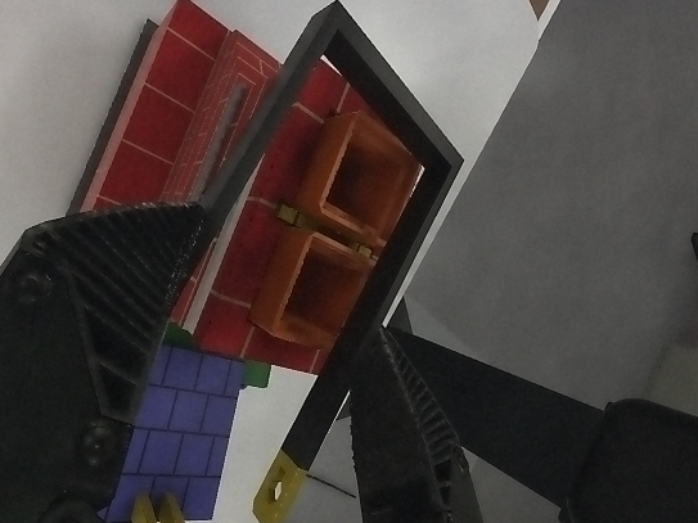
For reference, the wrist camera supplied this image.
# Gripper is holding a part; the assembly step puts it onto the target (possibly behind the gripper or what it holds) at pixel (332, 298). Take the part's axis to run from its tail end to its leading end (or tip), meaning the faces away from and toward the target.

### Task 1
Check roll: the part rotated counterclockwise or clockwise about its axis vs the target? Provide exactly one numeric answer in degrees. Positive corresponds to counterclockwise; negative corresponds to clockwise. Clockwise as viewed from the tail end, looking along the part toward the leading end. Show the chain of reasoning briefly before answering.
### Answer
Across its leading end, its midline runs from (165, 494) to (383, 99)
Matched to the target, that would run from (200, 497) to (360, 76)
So it's rolled about 9° clockwise
Answer: -9
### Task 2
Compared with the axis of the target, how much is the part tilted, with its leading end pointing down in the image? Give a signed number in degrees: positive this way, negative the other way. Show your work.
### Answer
Leading end at (283, 280)
10 mm back along its center line: (298, 286)
If it were straight, that would be at (297, 286)
The difference has a component of 0.6 px up in the image
At about 3.09 px/mm, that's 0.6 / 3.09 = 0.2 mm
Its tail end leans asin(0.2 / 10) = 1° that way, so its leading end points down in the image
Answer: 1
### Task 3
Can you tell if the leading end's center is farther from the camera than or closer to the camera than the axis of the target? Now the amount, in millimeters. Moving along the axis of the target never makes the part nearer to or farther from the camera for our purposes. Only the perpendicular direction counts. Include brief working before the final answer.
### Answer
Leading end at (283, 280), target at (332, 298)
Gap along the axis ≈ 5.8 mm
Pushed straight on, it lands at (275, 277)
Its miss has a component of 60.0 px closer to the camera
Scale that way ≈ 2.21 px/mm
Offset = 60.0 / 2.21 = 27.1 mm
Answer: 27.1 mm closer
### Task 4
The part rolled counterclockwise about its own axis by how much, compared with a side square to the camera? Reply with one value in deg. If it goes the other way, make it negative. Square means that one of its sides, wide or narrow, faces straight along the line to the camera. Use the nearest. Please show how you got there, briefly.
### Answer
Across its leading end, its midline runs from (165, 494) to (383, 99)
Square to the camera, that would run from (204, 497) to (358, 74)
So it's rolled about 10° clockwise
Answer: -10
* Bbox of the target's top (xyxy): [267, 227, 386, 359]
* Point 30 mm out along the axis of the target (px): (383, 318)
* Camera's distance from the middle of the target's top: 16.0 cm
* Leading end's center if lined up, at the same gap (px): (340, 301)
